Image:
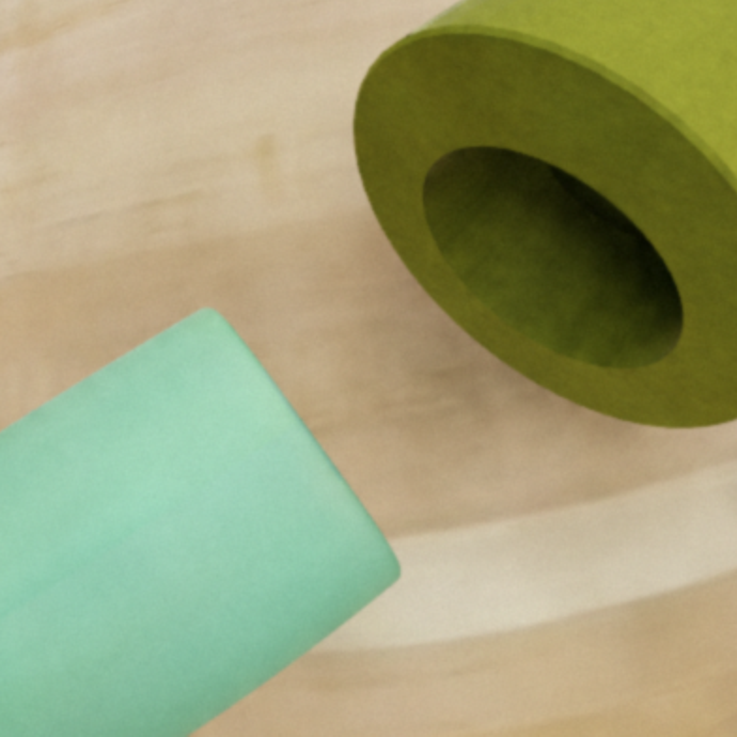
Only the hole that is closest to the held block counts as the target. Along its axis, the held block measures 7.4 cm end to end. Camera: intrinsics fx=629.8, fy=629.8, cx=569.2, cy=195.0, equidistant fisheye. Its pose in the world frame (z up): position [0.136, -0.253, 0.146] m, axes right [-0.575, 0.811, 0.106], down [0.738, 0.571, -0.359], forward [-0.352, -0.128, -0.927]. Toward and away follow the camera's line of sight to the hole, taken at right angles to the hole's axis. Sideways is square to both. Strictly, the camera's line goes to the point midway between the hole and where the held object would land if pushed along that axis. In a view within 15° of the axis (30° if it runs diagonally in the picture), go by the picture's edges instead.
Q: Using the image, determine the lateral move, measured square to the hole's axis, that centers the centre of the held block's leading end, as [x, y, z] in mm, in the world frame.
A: [-0.3, 8.6, 1.1]

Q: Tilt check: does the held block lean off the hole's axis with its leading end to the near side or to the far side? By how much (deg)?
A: Far side, 2°

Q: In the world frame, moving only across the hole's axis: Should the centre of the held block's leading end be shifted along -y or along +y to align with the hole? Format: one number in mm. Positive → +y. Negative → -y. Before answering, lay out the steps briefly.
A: Move right ≈ 8.2 mm, along [0.05, 0.99, -0.16]
Move to the far side ≈ -2.6 mm, along [0.29, -0.17, -0.94]
y: 8.2 × 0.99 + -2.6 × -0.17 = 8.6 mm
Answer: 8.6

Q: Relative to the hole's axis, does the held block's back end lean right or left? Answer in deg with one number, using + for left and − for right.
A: 12

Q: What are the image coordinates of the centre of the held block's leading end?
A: [297, 443]

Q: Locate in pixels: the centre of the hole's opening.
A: [540, 269]

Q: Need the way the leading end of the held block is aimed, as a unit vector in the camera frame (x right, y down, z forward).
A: [0.65, -0.43, 0.63]

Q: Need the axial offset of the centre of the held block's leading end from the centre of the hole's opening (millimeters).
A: 36.7 mm

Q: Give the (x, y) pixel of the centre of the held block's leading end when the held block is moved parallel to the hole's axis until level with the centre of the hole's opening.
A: [487, 235]
